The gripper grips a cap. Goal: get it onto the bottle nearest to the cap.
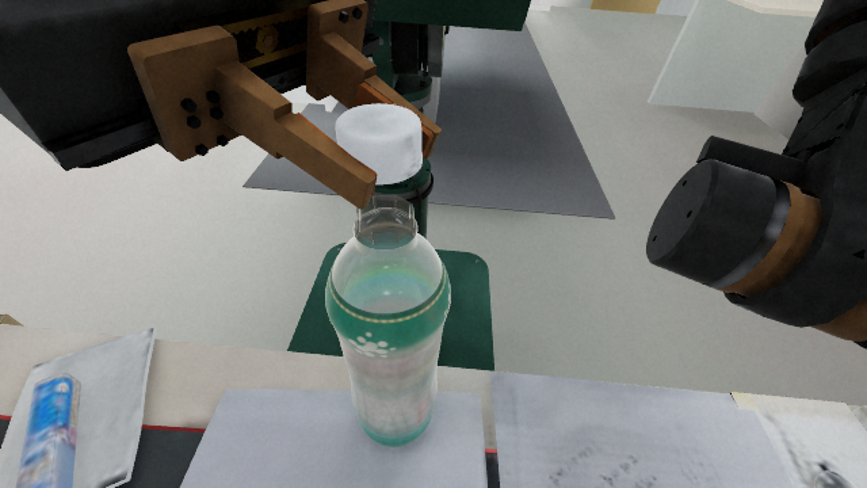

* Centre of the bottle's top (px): (384, 211)
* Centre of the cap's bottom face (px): (381, 161)
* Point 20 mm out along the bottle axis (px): (382, 169)
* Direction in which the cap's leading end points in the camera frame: [-0.04, 0.71, 0.70]
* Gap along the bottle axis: 20.2 mm
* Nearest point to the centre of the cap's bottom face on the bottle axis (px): (382, 168)
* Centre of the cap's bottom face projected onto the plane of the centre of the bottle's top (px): (384, 204)

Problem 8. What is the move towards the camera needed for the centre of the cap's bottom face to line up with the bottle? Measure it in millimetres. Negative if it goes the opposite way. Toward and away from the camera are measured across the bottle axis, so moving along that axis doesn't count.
4.8

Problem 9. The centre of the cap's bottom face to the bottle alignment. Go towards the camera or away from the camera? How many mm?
Towards, 4.8 mm
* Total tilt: 1 deg
